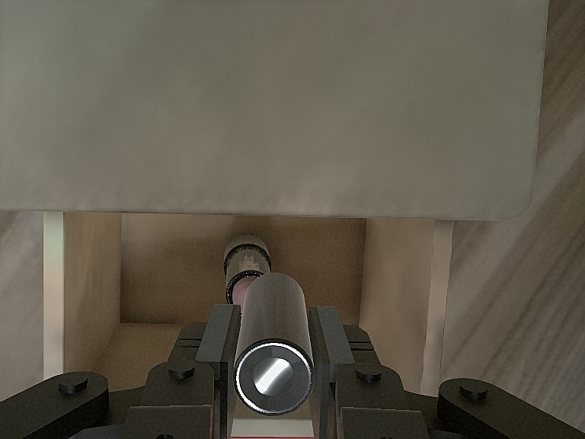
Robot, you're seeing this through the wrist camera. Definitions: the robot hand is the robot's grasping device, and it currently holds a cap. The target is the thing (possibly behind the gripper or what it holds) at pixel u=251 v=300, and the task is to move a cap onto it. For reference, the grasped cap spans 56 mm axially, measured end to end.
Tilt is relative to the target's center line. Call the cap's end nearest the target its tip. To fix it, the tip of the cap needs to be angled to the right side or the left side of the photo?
It needs to be angled to the left side.

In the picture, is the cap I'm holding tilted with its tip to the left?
No

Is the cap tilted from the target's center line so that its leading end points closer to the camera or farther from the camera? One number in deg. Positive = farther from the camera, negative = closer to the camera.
-2

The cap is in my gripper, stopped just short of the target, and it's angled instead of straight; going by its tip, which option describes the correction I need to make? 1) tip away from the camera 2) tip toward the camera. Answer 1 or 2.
1

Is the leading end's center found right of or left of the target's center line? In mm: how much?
Right, 7 mm

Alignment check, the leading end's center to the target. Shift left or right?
Left

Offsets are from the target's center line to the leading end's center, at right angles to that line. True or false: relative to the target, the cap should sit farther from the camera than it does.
False

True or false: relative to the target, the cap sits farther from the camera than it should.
True

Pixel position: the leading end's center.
(274, 301)

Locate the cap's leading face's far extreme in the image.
(279, 330)

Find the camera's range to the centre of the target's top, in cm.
19.0 cm

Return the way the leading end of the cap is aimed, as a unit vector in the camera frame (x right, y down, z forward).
[-0.03, -0.17, 0.99]

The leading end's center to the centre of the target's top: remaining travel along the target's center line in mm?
Hard to tell when looking along the axis: probably 0 to 16 mm. A side view would help.

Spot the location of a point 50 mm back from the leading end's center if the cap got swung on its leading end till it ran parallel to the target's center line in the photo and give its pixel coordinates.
(287, 359)

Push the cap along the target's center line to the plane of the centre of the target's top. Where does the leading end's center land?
(274, 300)
